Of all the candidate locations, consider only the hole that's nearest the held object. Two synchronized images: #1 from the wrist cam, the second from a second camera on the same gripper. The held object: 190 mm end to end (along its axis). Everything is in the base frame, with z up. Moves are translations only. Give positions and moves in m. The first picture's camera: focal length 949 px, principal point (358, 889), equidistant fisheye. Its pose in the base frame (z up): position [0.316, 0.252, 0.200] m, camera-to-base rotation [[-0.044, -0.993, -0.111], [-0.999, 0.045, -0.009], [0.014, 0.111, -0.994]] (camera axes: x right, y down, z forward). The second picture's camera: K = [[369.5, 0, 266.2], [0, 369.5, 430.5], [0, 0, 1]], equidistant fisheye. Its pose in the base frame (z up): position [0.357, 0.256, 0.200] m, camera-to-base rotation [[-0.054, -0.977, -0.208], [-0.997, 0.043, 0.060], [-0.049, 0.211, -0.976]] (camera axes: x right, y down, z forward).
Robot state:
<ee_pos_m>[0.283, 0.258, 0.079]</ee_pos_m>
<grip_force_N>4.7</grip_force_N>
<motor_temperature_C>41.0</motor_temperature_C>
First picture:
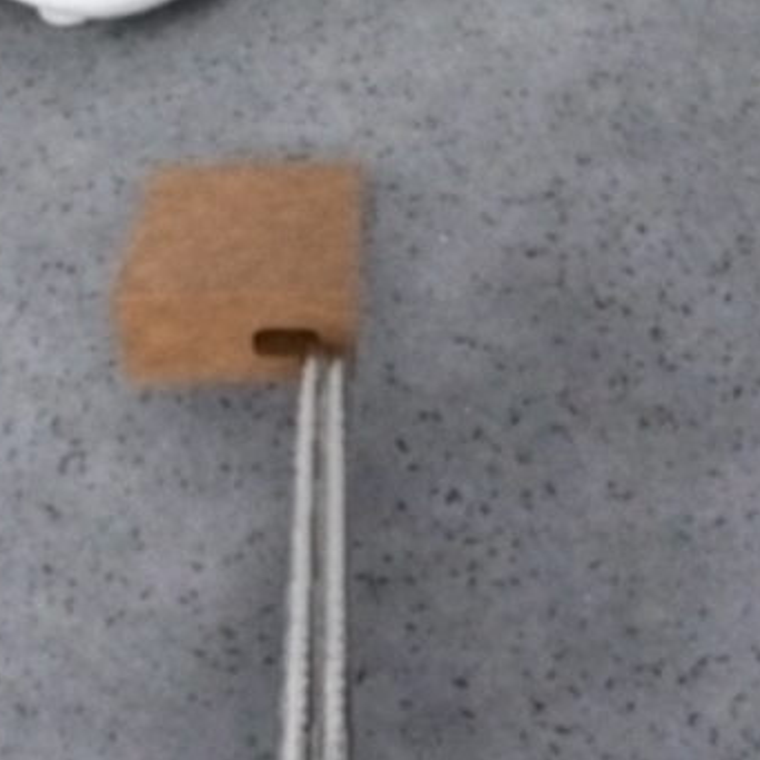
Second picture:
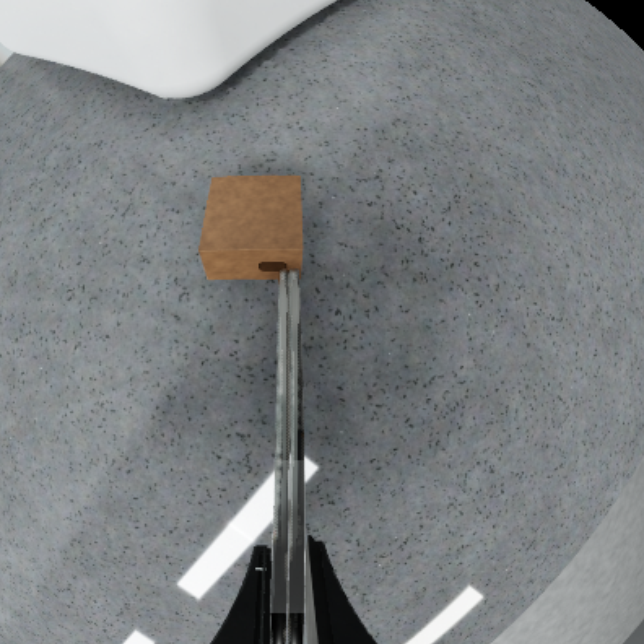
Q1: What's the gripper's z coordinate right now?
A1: 0.079

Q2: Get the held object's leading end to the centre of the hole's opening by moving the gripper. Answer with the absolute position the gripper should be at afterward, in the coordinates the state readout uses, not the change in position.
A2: [0.285, 0.265, 0.078]

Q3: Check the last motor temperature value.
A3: 41.0 C

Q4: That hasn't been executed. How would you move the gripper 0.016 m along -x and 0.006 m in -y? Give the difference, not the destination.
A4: [-0.016, -0.006, 0.000]
